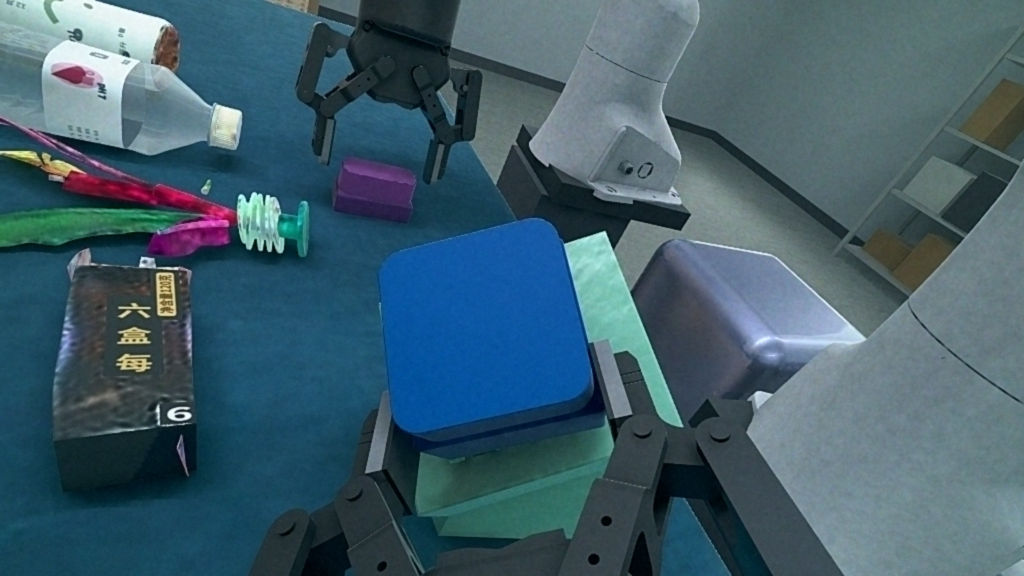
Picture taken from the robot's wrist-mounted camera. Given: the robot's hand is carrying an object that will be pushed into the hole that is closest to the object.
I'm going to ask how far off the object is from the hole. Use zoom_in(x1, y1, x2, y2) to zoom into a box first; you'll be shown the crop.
zoom_in(350, 226, 700, 576)
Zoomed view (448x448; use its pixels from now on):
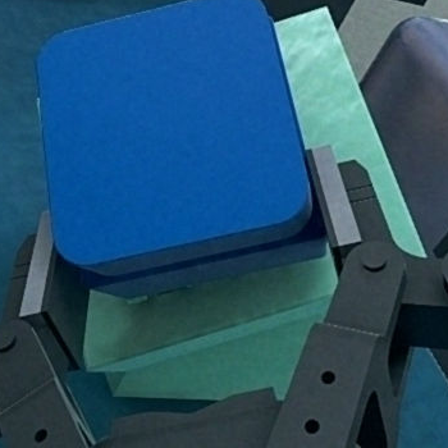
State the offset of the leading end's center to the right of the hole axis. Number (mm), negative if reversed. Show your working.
Leading end at (205, 176), hole at (201, 175)
Gap along the axis ≈ 6.5 mm
Pushed straight in, it lands at (208, 181)
Its miss has a component of 7.2 px to the right
Scale that way ≈ 2.96 px/mm
Offset = 7.2 / 2.96 = 2.4 mm
=> +2.4
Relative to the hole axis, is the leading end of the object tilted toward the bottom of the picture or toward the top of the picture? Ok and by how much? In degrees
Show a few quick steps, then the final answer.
Leading end at (205, 176)
50 mm back along its center line: (171, 131)
If it were straight, that would be at (174, 128)
The difference has a component of 3.4 px toward the bottom of the picture
At about 3.66 px/mm, that's 3.4 / 3.66 = 0.9 mm
Its tail end leans asin(0.9 / 50) = 1° that way, so its leading end points toward the top of the picture
=> 1 deg up
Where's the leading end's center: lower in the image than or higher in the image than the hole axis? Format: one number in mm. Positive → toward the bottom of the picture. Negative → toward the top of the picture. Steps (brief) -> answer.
Leading end at (205, 176), hole at (201, 175)
Gap along the axis ≈ 6.5 mm
Pushed straight in, it lands at (208, 181)
Its miss has a component of 6.7 px toward the bottom of the picture
Scale that way ≈ 2.92 px/mm
Offset = 6.7 / 2.92 = 2.3 mm
=> +2.3
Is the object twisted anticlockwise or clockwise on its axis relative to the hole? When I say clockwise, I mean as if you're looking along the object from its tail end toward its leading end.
clockwise
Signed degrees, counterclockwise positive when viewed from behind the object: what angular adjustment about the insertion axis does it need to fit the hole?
+5
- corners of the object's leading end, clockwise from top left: (96, 107), (281, 63), (329, 256), (122, 300)
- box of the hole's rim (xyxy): [86, 58, 330, 305]
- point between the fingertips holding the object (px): (193, 204)
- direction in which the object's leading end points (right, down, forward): [0.17, 0.36, 0.92]
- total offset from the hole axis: 3.3 mm
